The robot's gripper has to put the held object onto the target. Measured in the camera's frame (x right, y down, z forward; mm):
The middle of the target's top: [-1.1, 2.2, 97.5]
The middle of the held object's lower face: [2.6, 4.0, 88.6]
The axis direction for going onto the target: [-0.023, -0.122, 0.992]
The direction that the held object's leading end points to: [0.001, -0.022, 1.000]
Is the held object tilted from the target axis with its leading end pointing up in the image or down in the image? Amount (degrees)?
6° down
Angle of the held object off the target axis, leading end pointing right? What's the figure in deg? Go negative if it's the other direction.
1
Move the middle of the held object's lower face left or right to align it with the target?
left
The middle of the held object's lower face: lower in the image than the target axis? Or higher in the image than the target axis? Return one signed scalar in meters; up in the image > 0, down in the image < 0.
-0.0007
